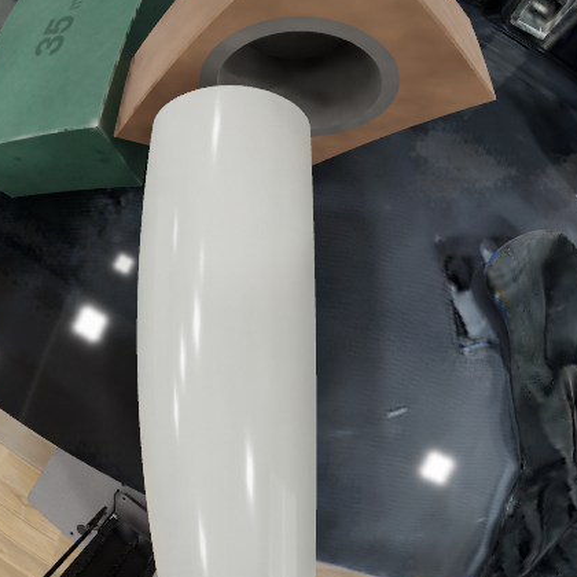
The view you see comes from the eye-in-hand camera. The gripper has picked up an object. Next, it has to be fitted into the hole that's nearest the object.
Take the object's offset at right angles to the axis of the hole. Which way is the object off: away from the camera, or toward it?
away
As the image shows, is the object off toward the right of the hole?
No
